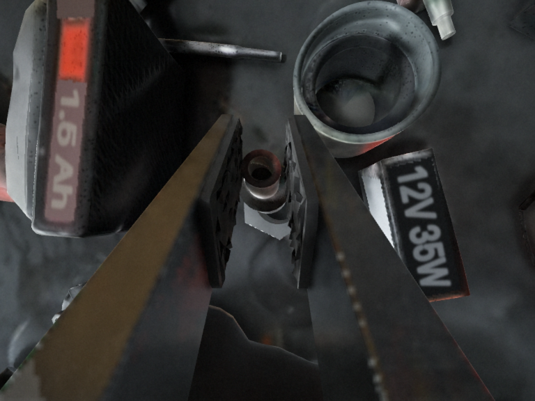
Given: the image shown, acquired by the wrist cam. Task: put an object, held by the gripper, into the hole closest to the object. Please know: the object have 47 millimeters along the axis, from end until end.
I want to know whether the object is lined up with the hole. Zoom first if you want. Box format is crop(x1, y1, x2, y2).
crop(200, 130, 310, 240)
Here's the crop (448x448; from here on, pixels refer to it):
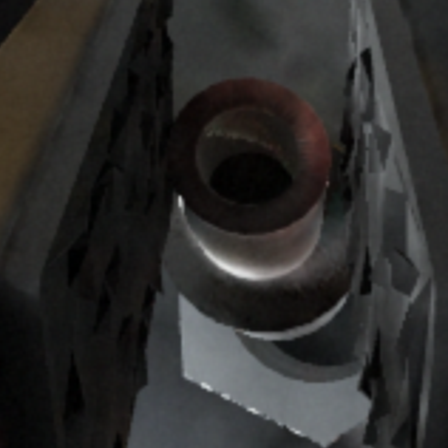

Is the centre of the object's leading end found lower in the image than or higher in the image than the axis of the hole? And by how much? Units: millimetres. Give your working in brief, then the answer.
Leading end at [275, 259], hole at [314, 289]
Gap along the axis ≈ 8.2 mm
Pushed straight in, it lands at [281, 261]
Its miss has a component of 27.7 px toward the top of the picture
Scale that way ≈ 7.79 px/mm
Offset = 27.7 / 7.79 = 3.6 mm
Answer: higher, 3.6 mm

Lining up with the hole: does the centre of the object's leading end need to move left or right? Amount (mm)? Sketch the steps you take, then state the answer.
Leading end at [275, 259], hole at [314, 289]
Gap along the axis ≈ 8.2 mm
Pushed straight in, it lands at [281, 261]
Its miss has a component of 32.5 px left
Scale that way ≈ 7.78 px/mm
Offset = 32.5 / 7.78 = 4.2 mm
Answer: right, 4.2 mm

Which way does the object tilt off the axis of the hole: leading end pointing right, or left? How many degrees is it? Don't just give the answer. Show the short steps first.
Leading end at [275, 259]
30 mm back along its center line: [260, 206]
If it were straight, that would be at [245, 251]
The difference has a component of 15.1 px right
At about 10.74 px/mm, that's 15.1 / 10.74 = 1.4 mm
Its back end leans asin(1.4 / 30) = 3° that way, so its leading end points left
Answer: left, 3°

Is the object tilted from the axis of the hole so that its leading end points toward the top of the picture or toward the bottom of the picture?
down

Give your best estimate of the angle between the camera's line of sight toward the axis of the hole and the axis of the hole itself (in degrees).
3°

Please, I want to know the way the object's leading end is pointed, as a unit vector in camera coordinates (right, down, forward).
[0.05, 0.14, 0.99]

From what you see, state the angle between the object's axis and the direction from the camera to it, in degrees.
10°

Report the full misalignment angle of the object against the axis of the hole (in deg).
8°
